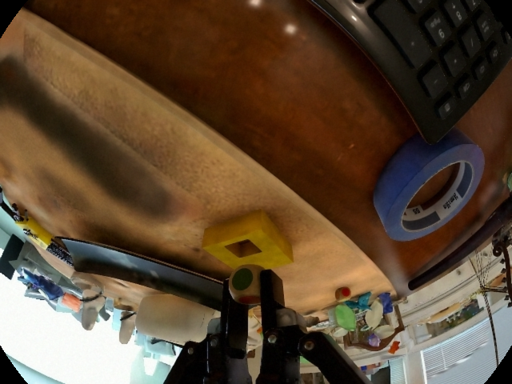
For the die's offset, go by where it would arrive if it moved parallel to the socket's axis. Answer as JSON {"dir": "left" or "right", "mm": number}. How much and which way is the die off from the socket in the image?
{"dir": "right", "mm": 5.5}
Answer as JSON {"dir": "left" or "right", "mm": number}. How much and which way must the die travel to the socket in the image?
{"dir": "left", "mm": 5.5}
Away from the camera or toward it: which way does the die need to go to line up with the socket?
away
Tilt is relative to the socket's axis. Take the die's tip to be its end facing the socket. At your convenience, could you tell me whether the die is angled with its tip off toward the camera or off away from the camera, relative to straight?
Away
